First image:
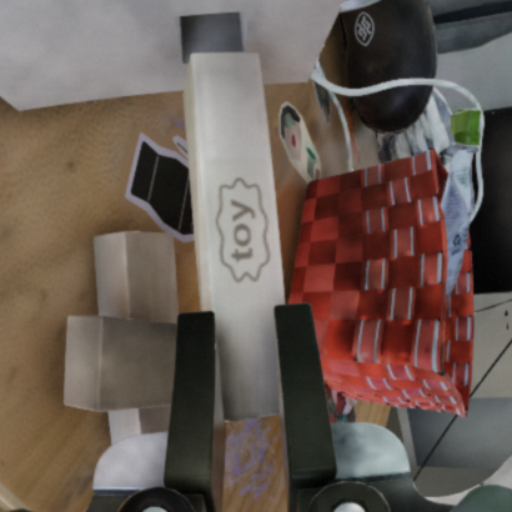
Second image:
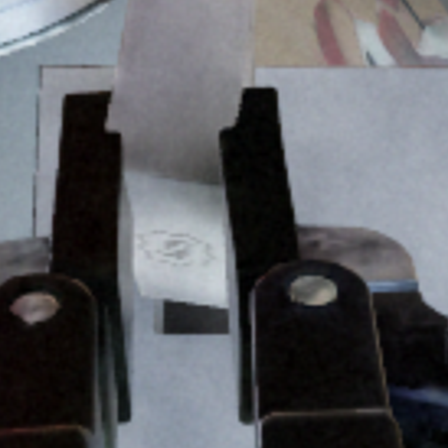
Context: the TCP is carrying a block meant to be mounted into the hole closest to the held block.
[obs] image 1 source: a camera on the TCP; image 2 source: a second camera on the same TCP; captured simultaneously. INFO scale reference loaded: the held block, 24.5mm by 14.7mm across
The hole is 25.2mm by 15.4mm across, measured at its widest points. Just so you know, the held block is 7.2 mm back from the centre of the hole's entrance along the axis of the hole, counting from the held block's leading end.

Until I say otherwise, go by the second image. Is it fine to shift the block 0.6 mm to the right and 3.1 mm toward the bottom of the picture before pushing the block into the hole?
Not yet. Twist the block 8° anticlockwise, as seen from its rear end. Then make that move, and push it straight in.
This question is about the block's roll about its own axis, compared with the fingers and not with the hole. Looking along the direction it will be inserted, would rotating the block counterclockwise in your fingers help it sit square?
Yes
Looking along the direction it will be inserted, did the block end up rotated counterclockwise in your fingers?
No
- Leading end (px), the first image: (217, 73)
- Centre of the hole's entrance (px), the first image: (212, 39)
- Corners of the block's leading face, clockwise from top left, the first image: (190, 51), (260, 50), (240, 90), (182, 92)
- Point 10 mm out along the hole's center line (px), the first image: (216, 79)
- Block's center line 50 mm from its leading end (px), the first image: (237, 292)
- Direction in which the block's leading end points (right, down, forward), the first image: [-0.09, -1.00, 0.03]
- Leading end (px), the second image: (198, 226)
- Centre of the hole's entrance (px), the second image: (202, 255)
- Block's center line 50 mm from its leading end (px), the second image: (186, 136)
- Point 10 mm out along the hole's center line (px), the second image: (201, 242)
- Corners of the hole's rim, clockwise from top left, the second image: (155, 179), (251, 179), (250, 334), (153, 334)
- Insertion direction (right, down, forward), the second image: [-0.01, 0.30, 0.95]
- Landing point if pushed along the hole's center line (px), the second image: (199, 236)
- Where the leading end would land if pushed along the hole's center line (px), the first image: (215, 45)
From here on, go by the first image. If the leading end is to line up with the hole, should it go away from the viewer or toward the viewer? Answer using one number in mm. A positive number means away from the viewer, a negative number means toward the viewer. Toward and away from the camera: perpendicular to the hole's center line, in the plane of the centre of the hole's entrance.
-3.1
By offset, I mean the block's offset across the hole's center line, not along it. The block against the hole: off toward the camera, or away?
away
